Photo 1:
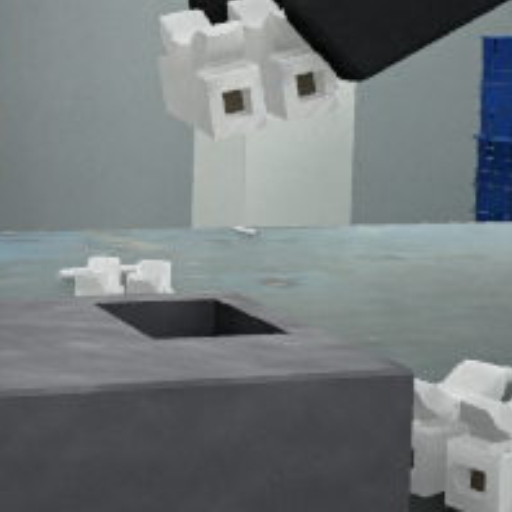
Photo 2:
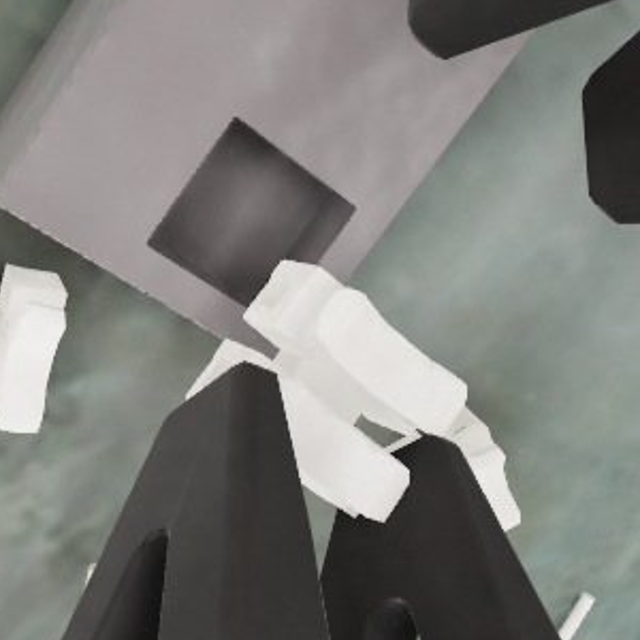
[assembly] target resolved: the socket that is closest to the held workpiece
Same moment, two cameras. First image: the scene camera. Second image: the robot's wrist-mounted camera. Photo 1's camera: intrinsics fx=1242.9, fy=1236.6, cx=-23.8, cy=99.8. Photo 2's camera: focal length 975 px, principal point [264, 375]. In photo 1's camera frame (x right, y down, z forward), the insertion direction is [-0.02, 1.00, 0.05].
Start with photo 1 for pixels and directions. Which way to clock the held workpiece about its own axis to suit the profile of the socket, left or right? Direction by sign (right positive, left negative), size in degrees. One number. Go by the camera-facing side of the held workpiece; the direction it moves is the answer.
6
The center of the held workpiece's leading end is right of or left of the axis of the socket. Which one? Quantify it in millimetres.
7 mm right
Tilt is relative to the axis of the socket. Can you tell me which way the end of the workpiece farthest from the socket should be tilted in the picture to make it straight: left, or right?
Right
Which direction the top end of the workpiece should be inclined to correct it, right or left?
It should be inclined to the right.
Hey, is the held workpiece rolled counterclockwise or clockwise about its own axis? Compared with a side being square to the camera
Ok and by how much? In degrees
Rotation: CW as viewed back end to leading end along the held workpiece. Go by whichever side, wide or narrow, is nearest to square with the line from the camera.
20° counterclockwise
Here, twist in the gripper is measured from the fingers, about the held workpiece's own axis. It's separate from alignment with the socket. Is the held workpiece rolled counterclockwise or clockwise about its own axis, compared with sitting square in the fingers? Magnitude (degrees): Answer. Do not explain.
15° clockwise
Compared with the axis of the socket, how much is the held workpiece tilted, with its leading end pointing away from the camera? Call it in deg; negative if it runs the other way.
11
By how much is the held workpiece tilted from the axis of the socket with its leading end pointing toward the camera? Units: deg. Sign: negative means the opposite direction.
-11
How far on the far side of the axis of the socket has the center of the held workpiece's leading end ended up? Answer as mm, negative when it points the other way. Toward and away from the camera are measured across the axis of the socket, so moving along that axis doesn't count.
5
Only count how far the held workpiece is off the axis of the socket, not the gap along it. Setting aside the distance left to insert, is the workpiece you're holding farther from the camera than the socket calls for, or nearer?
Farther
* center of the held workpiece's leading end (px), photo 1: [249, 112]
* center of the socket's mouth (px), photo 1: [187, 317]
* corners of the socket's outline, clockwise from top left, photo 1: [91, 303], [216, 298], [291, 333], [153, 339]
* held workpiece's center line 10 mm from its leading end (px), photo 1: [238, 39]
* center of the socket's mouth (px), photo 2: [254, 225]
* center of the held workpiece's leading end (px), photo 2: [299, 380]
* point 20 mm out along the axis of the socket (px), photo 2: [316, 283]
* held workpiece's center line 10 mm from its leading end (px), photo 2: [347, 400]
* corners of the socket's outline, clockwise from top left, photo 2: [235, 114], [358, 208], [272, 324], [144, 244]
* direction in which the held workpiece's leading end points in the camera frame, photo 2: [-0.41, -0.18, 0.89]
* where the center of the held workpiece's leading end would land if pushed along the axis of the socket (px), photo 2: [220, 285]
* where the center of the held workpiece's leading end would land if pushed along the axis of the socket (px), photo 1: [243, 313]
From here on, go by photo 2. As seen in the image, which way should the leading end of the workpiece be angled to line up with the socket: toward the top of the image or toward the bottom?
top
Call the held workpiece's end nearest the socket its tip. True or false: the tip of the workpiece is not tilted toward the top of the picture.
True
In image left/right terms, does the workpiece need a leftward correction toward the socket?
No
